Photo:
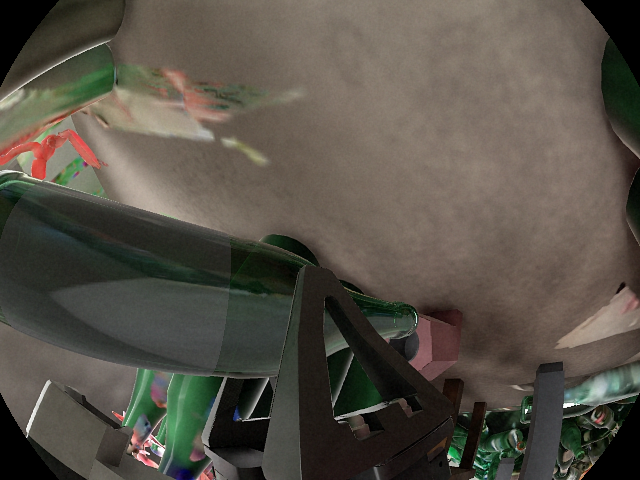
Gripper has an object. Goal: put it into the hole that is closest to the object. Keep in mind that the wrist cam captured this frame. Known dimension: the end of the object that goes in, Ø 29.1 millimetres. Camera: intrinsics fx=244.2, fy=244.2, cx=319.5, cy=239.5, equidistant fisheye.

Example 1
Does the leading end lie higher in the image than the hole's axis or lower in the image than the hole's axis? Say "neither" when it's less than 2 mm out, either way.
Higher

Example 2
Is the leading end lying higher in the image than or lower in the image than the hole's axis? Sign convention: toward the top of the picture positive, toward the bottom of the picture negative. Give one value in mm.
20.7

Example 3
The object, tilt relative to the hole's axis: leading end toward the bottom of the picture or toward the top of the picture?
Up

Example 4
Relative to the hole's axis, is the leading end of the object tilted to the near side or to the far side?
Far side
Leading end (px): [406, 320]
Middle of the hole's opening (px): [402, 345]
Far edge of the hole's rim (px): [389, 342]
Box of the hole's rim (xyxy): [388, 327, 417, 363]
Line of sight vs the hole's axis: 37°
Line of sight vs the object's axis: 34°
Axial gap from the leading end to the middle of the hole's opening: 3.6 mm
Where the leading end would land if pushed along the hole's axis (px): [408, 320]
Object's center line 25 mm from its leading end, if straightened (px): [386, 315]
